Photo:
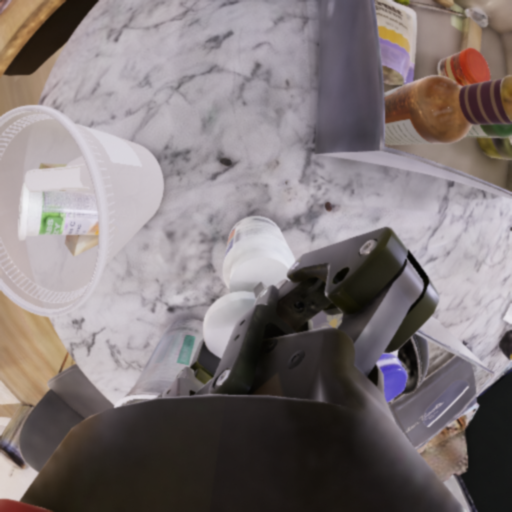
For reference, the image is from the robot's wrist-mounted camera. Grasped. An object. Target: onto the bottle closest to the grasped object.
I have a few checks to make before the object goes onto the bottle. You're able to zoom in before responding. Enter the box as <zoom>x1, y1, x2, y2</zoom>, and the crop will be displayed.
<zoom>140, 200, 340, 400</zoom>
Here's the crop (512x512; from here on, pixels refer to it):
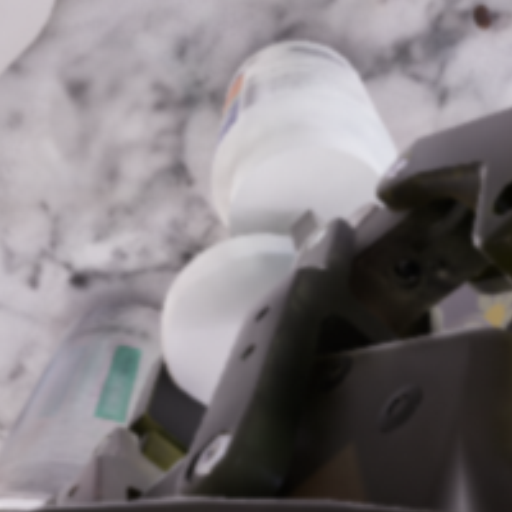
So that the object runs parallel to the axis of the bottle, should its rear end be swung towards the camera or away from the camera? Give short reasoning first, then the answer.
If it were straight, the object would be seen about 36° from end-on
It's seen about 31° from end-on
Its rear end leans 36 - 31 = 5° towards the camera, so its leading end points away from the camera
Final answer: away
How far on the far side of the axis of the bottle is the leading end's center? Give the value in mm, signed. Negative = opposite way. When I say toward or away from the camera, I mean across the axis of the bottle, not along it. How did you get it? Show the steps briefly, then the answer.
Leading end at (258, 321), bottle at (312, 225)
Gap along the axis ≈ 10.3 mm
Pushed straight on, it lands at (258, 298)
Its miss has a component of 69.3 px away from the camera
Scale that way ≈ 3.43 px/mm
Offset = 69.3 / 3.43 = 20.2 mm
Final answer: 20.2
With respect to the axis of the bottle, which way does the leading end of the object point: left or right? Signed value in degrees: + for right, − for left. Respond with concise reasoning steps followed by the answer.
Leading end at (258, 321)
10 mm back along its center line: (264, 342)
If it were straight, that would be at (258, 347)
The difference has a component of 6.5 px right
At about 4.36 px/mm, that's 6.5 / 4.36 = 1.5 mm
Its rear end leans asin(1.5 / 10) = 9° that way, so its leading end points left
Final answer: -9
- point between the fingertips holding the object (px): (258, 313)
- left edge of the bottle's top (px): (228, 230)
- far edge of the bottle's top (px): (315, 295)
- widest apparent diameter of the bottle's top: 168 px
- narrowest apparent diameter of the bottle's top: 146 px
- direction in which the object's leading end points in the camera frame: [-0.19, -0.24, 0.95]
